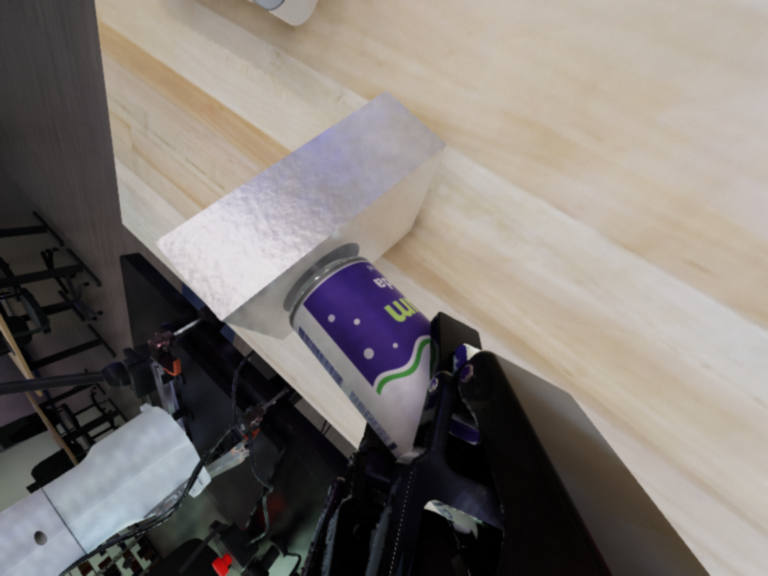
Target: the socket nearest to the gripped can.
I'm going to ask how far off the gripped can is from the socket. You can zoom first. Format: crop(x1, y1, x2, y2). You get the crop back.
crop(210, 160, 550, 500)
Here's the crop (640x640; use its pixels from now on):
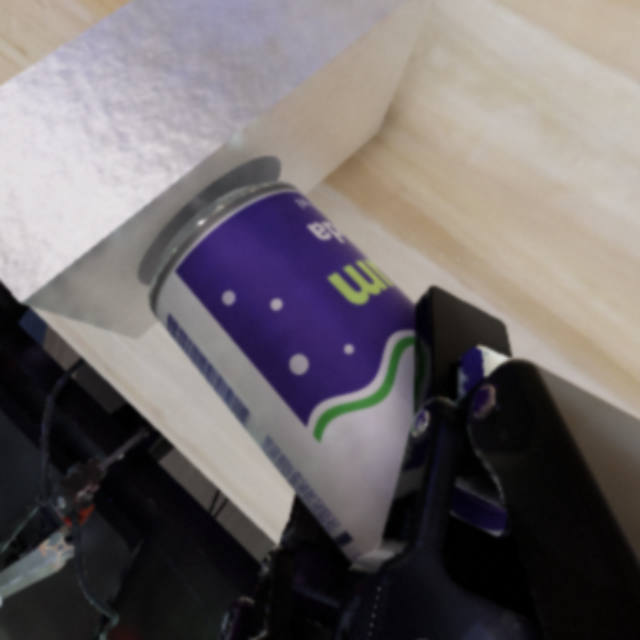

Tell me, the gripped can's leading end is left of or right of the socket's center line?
left

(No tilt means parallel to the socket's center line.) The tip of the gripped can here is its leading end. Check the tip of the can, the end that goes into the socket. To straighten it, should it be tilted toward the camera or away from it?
Toward the camera

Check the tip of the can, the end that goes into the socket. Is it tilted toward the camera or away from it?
Away from it

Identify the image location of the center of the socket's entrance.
(214, 222)

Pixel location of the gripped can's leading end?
(220, 242)

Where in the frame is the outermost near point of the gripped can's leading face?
(192, 212)

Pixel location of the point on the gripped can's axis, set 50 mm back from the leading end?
(338, 372)

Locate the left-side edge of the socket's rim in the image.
(144, 285)

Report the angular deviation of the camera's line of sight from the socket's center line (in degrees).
73 degrees

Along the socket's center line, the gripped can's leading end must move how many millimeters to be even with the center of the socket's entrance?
7 mm

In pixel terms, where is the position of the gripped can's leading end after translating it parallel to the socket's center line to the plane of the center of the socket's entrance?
(205, 225)
